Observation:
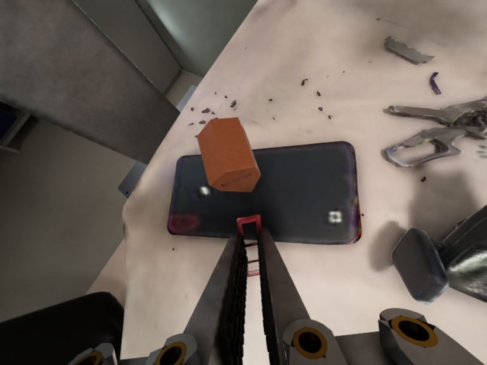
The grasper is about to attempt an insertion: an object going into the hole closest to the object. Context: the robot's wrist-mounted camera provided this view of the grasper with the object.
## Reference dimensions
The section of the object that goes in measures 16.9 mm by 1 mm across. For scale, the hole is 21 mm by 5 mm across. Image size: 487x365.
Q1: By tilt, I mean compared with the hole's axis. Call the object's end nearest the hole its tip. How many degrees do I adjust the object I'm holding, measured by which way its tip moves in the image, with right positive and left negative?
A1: -7°
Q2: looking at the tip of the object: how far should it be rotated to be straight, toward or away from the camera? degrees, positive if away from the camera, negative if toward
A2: +14°
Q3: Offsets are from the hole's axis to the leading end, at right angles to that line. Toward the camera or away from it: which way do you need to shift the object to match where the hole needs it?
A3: Toward
